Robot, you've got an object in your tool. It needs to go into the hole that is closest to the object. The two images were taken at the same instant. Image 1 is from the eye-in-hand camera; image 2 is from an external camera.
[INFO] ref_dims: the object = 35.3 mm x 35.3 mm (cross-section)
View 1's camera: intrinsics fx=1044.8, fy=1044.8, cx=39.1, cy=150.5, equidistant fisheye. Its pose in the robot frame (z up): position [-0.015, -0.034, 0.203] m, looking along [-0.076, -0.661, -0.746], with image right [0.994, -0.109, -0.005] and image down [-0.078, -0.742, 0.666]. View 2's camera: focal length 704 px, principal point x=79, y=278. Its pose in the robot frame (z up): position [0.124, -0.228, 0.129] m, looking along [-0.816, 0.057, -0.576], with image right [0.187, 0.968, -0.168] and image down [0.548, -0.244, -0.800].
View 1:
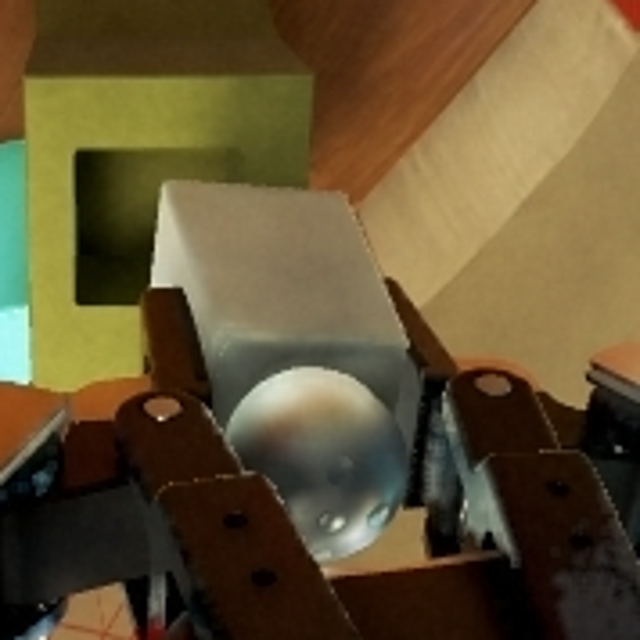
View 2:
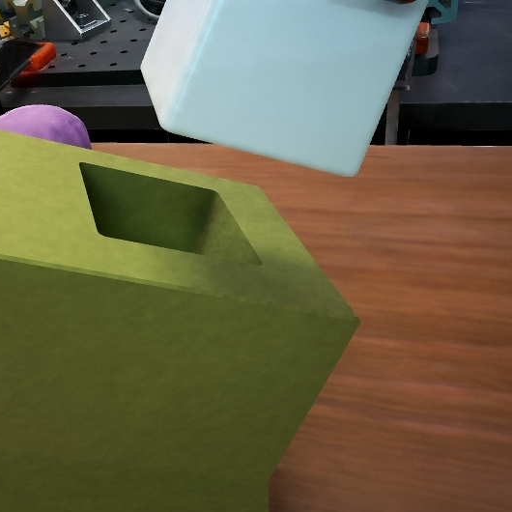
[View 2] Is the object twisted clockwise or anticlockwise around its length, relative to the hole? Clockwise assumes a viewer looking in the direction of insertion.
Clockwise

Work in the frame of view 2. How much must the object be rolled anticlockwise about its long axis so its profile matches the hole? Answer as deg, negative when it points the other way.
5

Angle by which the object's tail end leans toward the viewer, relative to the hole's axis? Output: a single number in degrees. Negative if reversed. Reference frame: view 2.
1

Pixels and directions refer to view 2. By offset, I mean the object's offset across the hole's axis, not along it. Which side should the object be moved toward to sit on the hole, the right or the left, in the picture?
left

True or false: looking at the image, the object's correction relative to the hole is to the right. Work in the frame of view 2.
False

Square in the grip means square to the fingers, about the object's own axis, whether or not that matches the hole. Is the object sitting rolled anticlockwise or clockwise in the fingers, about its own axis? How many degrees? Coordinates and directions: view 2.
Clockwise, 6 deg

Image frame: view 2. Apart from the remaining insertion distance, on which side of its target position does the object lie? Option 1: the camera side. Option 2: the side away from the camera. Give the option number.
1
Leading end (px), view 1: x=243, y=271
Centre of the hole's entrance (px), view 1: x=157, y=229
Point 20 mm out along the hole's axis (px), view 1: x=163, y=265
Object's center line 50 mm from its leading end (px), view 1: x=291, y=405
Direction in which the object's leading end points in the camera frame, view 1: [0.03, -0.29, 0.96]
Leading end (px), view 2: x=237, y=120
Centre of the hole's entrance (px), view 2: x=164, y=210
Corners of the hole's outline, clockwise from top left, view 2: x=77, y=161, x=216, y=190, x=264, y=266, x=98, y=235
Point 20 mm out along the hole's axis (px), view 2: x=196, y=126
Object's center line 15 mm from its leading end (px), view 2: x=269, y=40
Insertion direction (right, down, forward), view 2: [-0.26, 0.83, 0.50]
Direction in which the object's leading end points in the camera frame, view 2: [-0.26, 0.82, 0.51]
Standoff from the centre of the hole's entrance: 27 mm
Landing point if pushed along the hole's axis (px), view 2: x=187, y=244
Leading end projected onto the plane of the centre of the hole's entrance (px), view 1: x=226, y=222

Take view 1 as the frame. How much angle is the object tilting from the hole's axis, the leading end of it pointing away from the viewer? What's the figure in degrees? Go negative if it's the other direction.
-1
